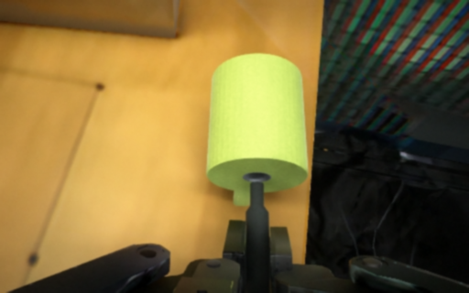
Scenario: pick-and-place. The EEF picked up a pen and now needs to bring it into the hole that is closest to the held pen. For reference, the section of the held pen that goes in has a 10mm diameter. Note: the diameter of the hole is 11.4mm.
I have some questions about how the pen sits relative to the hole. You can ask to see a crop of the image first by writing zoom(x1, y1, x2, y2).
zoom(200, 160, 300, 260)
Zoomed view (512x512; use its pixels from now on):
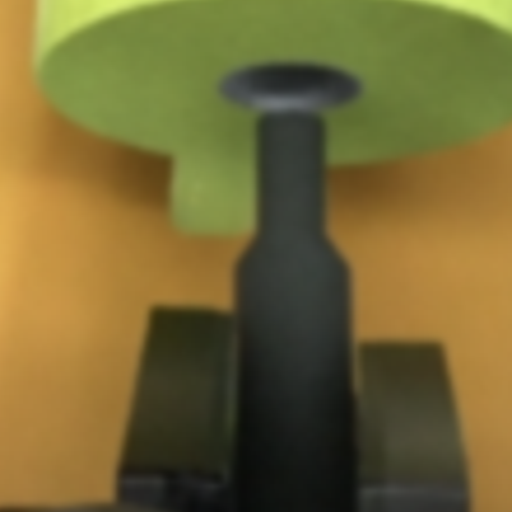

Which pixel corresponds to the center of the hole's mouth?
[290, 88]

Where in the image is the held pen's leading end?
[290, 122]

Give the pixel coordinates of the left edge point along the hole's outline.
[223, 87]

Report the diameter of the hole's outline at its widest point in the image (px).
135 px

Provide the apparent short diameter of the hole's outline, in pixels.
47 px

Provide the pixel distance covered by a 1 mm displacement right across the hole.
11.7

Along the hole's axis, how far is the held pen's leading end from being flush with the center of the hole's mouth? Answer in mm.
2.3 mm

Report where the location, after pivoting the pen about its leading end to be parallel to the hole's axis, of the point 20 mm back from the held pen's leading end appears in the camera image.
[291, 357]

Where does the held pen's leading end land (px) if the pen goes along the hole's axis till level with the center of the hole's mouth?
[290, 96]

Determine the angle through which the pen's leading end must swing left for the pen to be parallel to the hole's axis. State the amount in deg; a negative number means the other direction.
0

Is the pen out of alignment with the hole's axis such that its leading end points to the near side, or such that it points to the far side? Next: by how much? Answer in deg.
Far side, 1°

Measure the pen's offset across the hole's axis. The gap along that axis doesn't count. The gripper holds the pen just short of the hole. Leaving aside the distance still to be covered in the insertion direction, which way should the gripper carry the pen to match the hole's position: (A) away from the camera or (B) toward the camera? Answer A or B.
B

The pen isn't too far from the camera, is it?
Yes, it is.
